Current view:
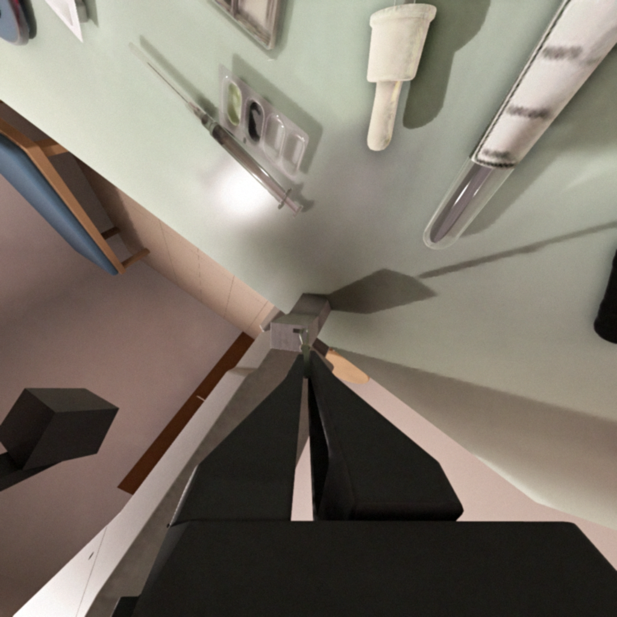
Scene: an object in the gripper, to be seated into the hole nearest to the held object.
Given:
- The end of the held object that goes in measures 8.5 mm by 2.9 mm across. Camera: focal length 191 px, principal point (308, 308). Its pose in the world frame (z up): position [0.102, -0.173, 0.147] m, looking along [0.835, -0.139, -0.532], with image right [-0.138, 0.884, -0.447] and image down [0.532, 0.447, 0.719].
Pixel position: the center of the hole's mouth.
(298, 331)
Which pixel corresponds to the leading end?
(304, 329)
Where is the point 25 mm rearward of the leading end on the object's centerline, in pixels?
(304, 338)
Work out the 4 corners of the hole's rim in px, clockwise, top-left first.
(293, 328), (303, 329), (303, 333), (292, 332)
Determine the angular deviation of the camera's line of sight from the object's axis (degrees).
16
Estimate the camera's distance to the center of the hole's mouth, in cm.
17.7 cm
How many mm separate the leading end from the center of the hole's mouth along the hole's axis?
1.9 mm
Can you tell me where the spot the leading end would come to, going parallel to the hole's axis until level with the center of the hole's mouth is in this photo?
(304, 329)
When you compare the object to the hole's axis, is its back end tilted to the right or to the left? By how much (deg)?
15 degrees right
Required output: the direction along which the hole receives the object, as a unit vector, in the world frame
[0.71, 0.00, -0.71]
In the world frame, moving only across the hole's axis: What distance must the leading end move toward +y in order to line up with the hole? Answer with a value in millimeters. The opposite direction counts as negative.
-4.8
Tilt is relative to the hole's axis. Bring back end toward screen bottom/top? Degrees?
Toward screen top, 2°
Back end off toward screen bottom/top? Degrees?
Toward screen bottom, 2°
